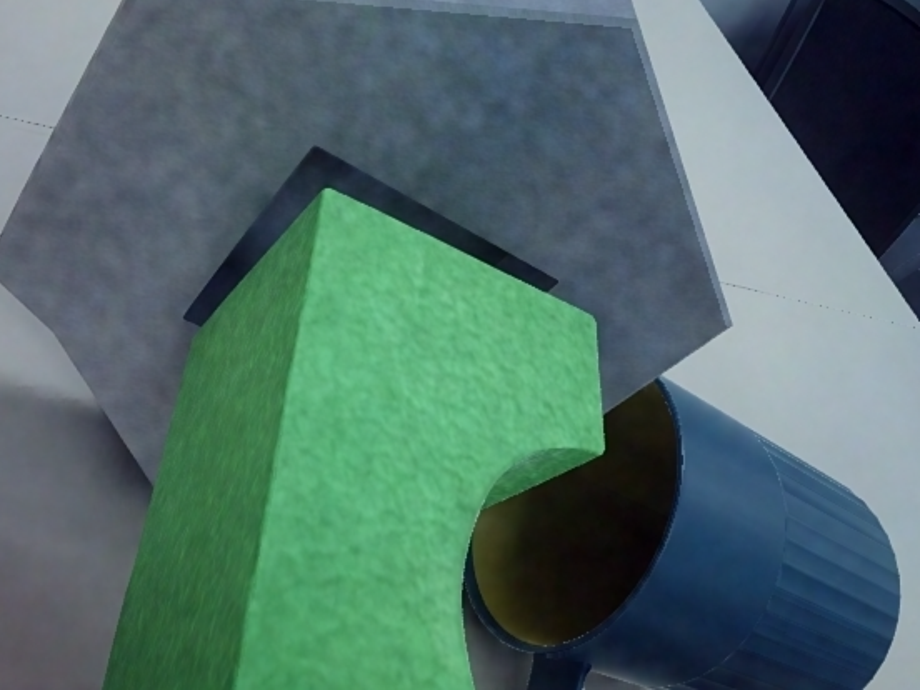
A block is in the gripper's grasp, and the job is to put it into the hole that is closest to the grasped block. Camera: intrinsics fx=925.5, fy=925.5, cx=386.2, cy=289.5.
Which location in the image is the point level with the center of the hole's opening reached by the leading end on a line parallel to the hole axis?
(386, 269)
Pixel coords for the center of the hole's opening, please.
(364, 299)
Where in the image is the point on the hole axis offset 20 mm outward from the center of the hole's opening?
(358, 384)
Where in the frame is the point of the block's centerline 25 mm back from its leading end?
(367, 459)
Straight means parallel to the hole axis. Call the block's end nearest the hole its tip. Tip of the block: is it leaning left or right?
Right.
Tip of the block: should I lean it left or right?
Left.
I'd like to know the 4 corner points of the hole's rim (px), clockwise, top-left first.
(314, 144), (560, 281), (401, 415), (178, 316)
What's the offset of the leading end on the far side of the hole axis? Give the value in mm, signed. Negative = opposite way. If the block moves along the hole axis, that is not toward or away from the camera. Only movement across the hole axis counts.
-7.9
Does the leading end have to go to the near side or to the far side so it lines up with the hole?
Far side
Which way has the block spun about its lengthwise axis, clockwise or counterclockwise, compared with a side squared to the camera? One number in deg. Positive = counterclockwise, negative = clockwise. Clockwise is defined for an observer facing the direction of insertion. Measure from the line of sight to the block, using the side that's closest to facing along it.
-29
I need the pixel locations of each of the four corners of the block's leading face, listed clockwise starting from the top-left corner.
(325, 181), (597, 316), (425, 423), (190, 330)
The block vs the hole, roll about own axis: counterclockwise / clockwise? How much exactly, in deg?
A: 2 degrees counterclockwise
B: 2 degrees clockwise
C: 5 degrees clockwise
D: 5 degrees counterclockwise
A
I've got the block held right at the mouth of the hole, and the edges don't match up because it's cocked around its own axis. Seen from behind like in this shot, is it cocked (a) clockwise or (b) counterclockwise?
b
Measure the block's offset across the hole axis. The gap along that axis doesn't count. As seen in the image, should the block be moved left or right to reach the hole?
Left
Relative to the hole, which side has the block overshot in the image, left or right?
Right
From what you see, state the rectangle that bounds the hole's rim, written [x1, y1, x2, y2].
[178, 144, 560, 415]
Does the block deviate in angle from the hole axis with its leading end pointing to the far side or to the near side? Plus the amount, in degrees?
9 degrees to the near side
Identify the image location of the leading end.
(383, 323)
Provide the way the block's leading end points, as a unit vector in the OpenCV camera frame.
[0.10, -0.80, 0.59]
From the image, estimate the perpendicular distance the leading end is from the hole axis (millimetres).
8.7
